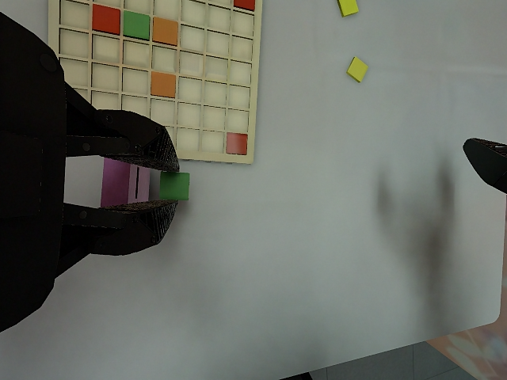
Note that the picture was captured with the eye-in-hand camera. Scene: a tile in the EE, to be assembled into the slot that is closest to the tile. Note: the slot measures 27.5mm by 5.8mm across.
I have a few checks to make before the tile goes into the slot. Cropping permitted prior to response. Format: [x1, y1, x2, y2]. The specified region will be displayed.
[110, 130, 220, 240]
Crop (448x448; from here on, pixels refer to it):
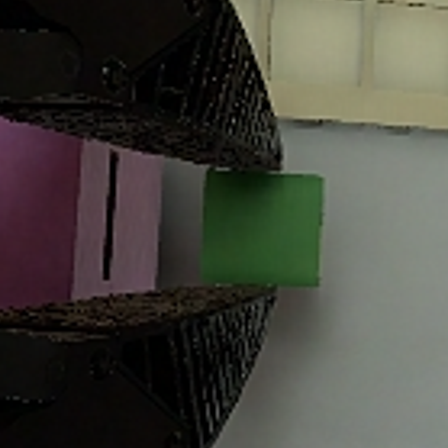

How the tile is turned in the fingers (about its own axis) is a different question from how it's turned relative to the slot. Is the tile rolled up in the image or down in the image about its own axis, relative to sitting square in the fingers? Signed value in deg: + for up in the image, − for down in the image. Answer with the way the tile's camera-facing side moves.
-1

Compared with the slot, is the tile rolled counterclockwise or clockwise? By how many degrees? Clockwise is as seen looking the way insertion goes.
Counterclockwise, 5°

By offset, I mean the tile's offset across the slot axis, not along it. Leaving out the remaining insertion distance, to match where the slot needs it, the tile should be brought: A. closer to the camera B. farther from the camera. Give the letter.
B

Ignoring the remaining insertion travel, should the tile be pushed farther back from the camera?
Yes.
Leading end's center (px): (204, 225)
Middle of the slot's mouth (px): (110, 215)
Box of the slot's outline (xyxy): [102, 153, 117, 275]
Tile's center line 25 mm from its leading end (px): (320, 231)
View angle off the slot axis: 75°
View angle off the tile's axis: 76°
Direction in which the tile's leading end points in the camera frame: [-0.99, -0.05, -0.16]
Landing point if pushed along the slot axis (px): (95, 220)
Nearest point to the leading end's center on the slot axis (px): (213, 220)
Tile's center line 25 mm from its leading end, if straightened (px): (321, 230)
